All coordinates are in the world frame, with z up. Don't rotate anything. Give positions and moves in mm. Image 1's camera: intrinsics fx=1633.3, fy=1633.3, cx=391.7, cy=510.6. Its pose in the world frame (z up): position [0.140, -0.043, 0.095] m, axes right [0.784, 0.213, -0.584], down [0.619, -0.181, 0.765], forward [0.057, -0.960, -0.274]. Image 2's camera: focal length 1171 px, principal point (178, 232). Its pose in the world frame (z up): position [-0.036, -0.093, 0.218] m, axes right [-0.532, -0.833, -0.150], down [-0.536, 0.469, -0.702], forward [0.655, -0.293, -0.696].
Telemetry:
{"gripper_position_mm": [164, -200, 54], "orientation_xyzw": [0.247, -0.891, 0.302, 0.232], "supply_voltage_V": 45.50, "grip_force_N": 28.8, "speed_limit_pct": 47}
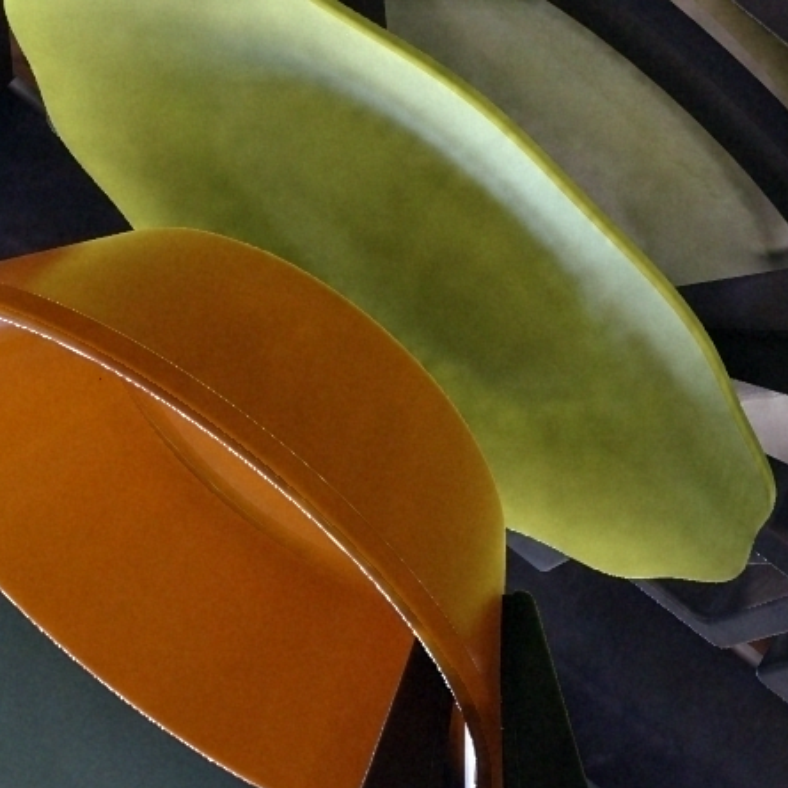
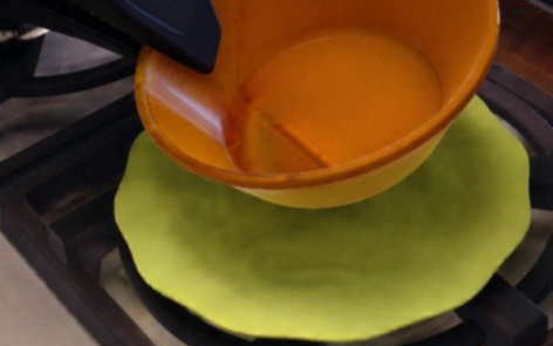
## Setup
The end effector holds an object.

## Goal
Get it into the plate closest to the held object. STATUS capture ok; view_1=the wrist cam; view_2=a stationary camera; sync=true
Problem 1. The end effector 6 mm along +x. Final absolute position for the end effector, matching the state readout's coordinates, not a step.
[170, -200, 54]
